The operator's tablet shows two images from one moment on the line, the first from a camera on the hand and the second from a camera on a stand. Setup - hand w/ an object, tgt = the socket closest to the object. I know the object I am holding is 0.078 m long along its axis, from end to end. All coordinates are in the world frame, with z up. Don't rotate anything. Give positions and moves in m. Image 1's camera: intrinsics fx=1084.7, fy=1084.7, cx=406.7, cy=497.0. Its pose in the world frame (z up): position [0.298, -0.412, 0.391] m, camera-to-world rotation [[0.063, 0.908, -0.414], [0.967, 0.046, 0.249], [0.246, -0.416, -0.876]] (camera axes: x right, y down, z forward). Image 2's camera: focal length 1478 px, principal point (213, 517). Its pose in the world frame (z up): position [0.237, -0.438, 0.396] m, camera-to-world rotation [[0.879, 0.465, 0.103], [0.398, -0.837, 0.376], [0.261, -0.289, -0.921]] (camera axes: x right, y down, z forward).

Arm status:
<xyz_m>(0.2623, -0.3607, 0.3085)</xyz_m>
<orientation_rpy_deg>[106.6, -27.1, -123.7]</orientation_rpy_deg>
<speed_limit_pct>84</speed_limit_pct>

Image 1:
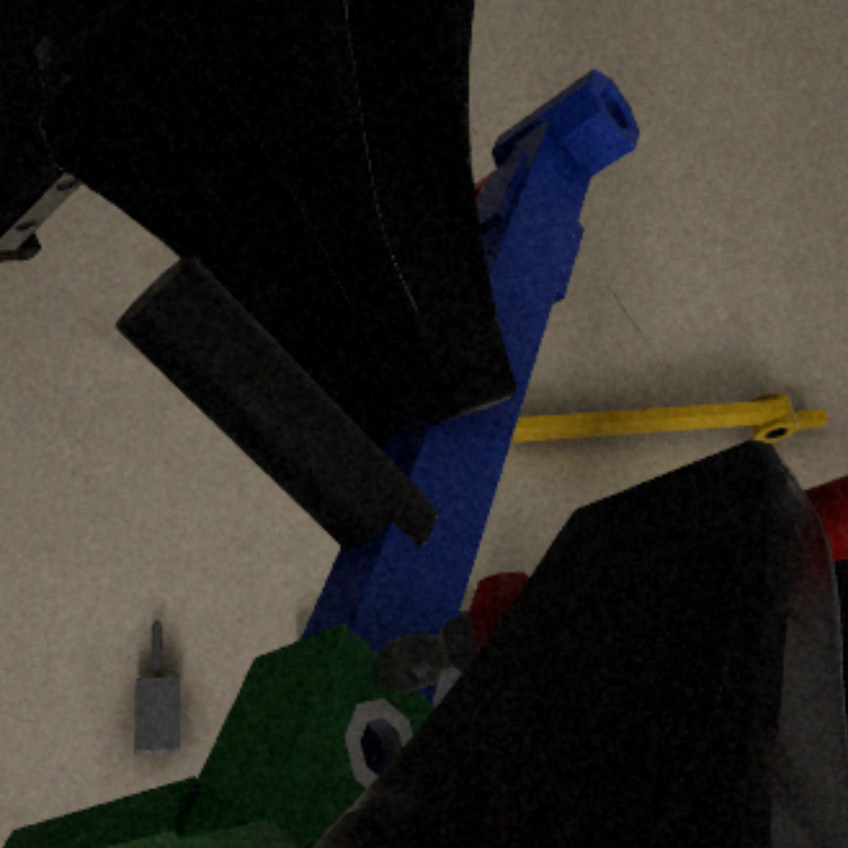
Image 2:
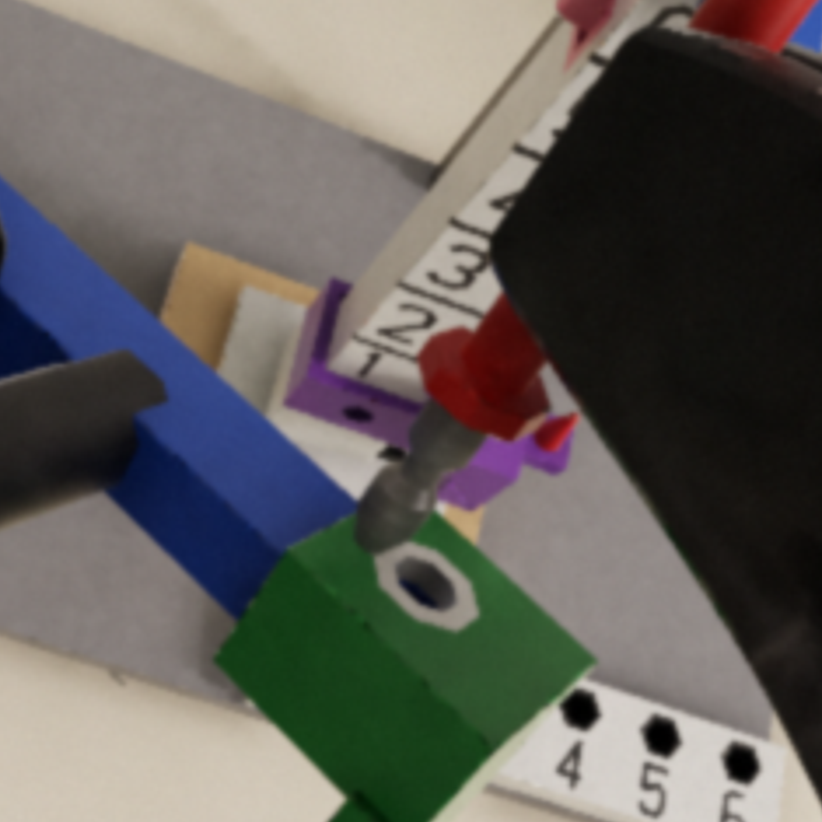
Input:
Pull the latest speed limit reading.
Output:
84%
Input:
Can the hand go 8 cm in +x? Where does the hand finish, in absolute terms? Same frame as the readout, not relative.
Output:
(0.3423, -0.3607, 0.3085)
